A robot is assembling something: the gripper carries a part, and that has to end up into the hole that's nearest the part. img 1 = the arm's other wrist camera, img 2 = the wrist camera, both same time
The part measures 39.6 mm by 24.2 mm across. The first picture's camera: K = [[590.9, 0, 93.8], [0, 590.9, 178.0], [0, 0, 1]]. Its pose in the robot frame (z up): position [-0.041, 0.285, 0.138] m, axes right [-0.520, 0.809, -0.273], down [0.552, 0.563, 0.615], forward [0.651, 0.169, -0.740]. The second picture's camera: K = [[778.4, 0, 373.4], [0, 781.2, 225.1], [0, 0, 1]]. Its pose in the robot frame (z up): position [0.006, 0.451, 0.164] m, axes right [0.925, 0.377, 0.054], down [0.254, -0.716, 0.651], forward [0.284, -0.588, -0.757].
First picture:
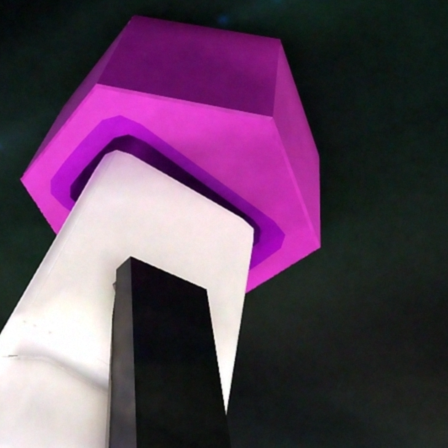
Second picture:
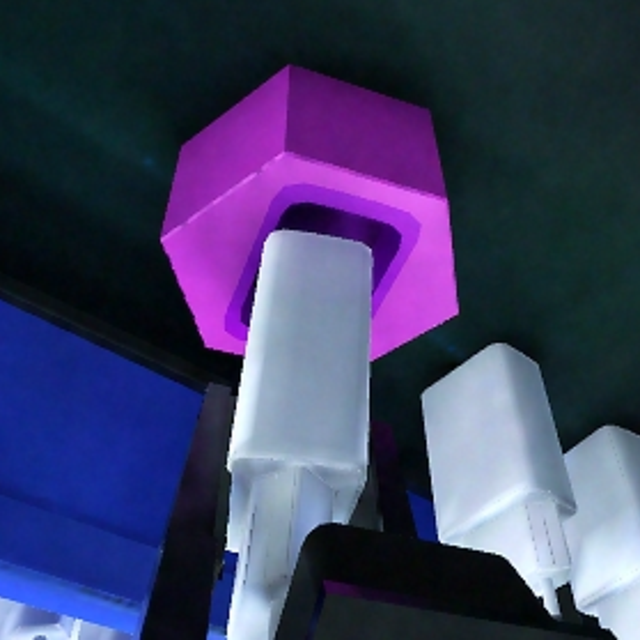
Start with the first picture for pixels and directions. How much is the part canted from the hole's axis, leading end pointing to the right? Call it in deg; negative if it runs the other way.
3
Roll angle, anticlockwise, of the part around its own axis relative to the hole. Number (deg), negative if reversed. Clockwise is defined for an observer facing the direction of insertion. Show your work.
Across its leading end, its midline runs from [91, 176] to [235, 259]
Matched to the hole, that would run from [97, 167] to [226, 266]
So it's rolled about 10° anticlockwise
Final answer: 10
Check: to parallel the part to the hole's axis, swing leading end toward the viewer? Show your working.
Leading end at [163, 217]
50 mm back along its center line: [100, 391]
If it were straight, that would be at [109, 406]
The difference has a component of 10.9 px toward the viewer
At about 2.94 px/mm, that's 10.9 / 2.94 = 3.7 mm
Its back end leans asin(3.7 / 50) = 4° that way, so its leading end points away from the viewer
Final answer: yes
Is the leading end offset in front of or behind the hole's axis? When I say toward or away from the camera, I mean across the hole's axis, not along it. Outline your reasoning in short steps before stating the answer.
The first picture: leading end at [163, 217], hole at [162, 213]
The second picture: leading end at [309, 290], hole at [317, 280]
Let g be the gap along the axis, d the offset away from the first picture's camera, and s the offset to the right in the first picture
s ≈ 0.3 mm
In the first picture it looks 1.0 mm out along the axis: 0.68 g + 0.73 d = 1.0
In the second picture it looks -2.0 mm across the axis (right is positive): 0.99 d - 0.11 s = -2.0
Solving: g = 3.6 mm, d = -2.0 mm
Final answer: in front
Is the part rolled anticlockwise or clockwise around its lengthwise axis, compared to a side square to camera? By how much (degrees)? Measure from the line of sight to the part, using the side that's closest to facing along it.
clockwise, 13°
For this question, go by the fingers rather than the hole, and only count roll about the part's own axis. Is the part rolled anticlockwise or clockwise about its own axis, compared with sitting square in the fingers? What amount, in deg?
anticlockwise, 8°
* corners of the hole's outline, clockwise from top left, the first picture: [123, 125], [273, 233], [196, 286], [60, 194]
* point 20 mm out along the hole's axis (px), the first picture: [145, 273]
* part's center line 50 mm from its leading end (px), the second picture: [288, 491]
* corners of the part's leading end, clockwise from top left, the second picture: [268, 221], [378, 240], [343, 349], [248, 334]
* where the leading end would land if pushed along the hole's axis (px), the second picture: [309, 279]
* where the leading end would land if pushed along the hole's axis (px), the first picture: [165, 207]
